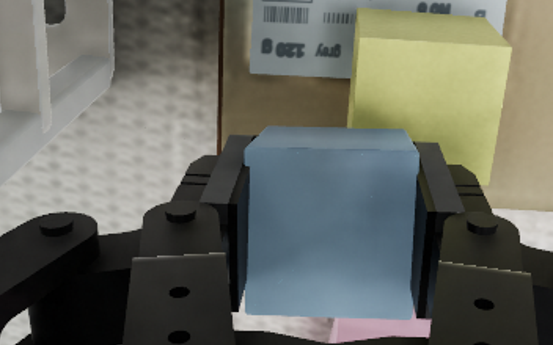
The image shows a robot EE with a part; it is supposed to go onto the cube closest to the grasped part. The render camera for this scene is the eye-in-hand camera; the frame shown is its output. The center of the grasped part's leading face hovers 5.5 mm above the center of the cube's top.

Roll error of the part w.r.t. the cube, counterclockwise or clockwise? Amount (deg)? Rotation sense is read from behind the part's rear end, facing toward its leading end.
3 degrees counterclockwise
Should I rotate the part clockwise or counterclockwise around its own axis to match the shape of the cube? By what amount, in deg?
3 degrees clockwise
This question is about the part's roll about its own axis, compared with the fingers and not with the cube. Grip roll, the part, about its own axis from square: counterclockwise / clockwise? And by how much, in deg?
1 degree counterclockwise
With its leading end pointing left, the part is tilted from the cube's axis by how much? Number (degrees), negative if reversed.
2
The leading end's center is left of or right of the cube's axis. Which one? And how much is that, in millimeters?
23 mm left
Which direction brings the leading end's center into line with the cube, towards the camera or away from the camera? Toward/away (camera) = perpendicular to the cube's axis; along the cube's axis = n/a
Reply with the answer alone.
Towards
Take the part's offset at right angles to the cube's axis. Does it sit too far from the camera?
Yes.
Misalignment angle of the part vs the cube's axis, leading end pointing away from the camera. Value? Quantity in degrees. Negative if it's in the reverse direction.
13
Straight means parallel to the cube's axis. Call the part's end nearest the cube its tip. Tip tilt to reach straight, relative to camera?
13° toward the camera.
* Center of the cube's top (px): (426, 114)
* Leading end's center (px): (334, 197)
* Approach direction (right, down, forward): [0.04, -0.40, 0.92]
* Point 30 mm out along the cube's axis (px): (438, 163)
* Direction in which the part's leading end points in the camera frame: [0.04, -0.17, 0.98]
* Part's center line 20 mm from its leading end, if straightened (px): (331, 236)
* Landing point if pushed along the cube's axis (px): (334, 187)
